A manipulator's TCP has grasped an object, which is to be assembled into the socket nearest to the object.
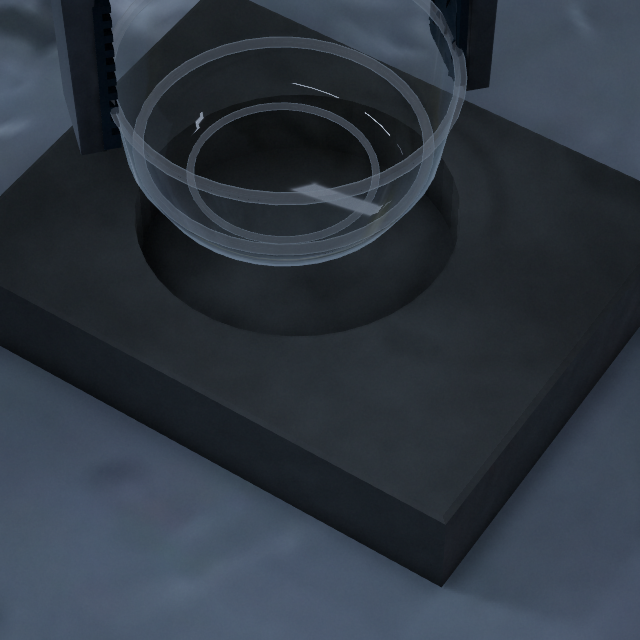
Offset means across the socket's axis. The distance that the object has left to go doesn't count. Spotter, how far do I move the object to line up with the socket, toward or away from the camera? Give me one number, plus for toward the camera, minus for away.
+8.8 mm
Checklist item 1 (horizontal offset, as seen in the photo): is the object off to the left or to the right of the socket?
Left
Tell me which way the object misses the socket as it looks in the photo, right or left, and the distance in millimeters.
Left, 3.3 millimeters
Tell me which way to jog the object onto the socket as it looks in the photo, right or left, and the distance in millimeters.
Right, 3.3 millimeters
